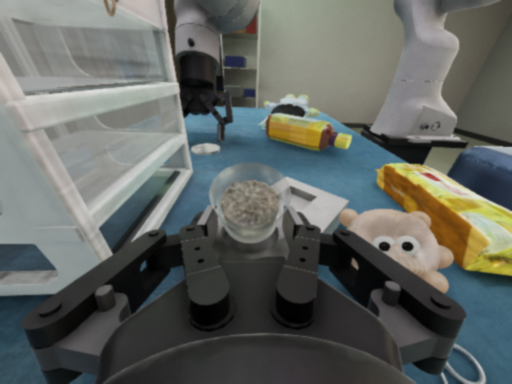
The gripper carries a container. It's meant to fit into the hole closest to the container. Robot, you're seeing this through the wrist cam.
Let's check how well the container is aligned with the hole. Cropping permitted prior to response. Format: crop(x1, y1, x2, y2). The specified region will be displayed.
crop(160, 150, 310, 300)
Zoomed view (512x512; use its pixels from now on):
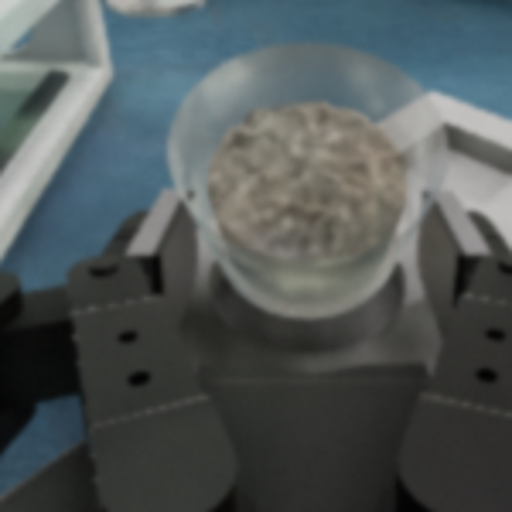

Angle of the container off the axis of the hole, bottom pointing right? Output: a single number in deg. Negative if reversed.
0

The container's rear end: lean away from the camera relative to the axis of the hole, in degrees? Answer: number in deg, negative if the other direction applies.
-19

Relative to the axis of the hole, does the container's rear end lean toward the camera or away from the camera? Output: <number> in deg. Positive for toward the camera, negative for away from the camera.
19

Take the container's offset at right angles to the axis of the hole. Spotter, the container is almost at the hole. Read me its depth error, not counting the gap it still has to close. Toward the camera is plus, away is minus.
-6.2 mm

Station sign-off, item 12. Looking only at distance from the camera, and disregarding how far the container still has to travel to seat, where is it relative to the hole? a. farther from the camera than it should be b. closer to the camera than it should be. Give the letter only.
a

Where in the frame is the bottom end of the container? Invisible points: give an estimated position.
[307, 235]

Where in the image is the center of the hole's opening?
[307, 275]

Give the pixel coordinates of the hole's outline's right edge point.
[405, 277]

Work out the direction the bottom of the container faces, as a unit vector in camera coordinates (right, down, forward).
[-0.03, 0.63, 0.77]

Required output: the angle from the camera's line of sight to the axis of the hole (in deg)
47

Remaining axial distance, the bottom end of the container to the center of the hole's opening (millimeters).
8.3 mm

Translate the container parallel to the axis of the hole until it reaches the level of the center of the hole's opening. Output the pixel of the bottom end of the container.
[307, 259]

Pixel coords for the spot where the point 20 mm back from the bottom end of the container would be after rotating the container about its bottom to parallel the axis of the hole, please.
[309, 172]
